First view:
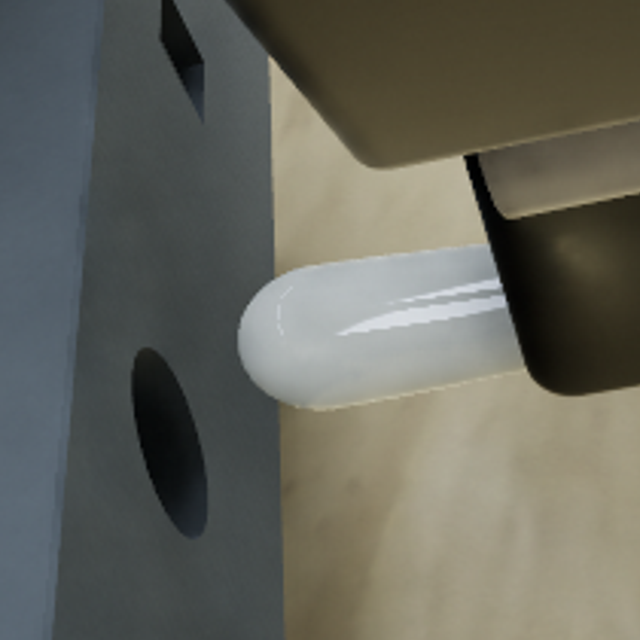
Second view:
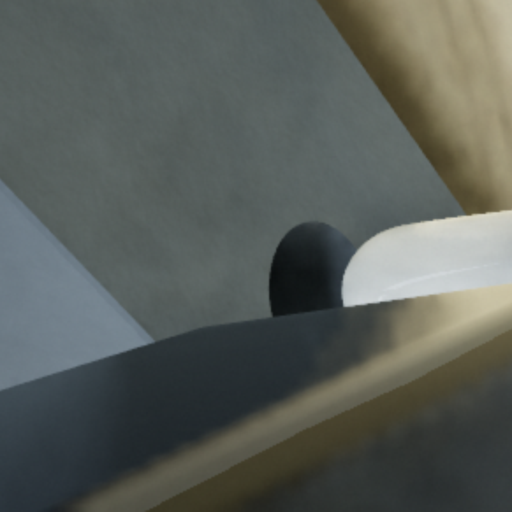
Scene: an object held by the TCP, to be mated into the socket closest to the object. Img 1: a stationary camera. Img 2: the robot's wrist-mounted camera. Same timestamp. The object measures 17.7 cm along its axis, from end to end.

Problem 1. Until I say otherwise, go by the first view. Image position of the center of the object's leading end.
(240, 349)

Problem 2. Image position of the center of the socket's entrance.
(171, 442)

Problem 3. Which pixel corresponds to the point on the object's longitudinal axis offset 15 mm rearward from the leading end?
(400, 323)

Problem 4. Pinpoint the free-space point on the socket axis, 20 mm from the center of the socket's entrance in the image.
(375, 384)

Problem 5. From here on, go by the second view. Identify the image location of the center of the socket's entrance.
(325, 301)

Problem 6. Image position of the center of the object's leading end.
(351, 299)

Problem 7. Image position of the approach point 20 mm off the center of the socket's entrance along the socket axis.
(470, 277)

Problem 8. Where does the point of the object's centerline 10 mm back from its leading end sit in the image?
(433, 286)

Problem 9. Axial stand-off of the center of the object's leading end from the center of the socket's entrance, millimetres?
8.9 mm

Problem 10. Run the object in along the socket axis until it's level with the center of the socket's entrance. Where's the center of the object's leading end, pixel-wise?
(288, 309)

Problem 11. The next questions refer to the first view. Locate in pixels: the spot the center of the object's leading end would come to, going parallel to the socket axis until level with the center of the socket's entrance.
(151, 375)

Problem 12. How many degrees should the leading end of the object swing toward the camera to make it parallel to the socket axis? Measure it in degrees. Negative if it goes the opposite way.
+1

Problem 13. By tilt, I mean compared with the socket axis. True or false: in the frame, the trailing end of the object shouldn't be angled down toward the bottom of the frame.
True

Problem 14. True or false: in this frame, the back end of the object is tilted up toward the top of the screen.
False

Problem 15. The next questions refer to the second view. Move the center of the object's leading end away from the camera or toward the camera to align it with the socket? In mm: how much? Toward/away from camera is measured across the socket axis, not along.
away, 6.5 mm

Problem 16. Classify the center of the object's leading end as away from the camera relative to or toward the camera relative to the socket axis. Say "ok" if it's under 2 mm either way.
toward
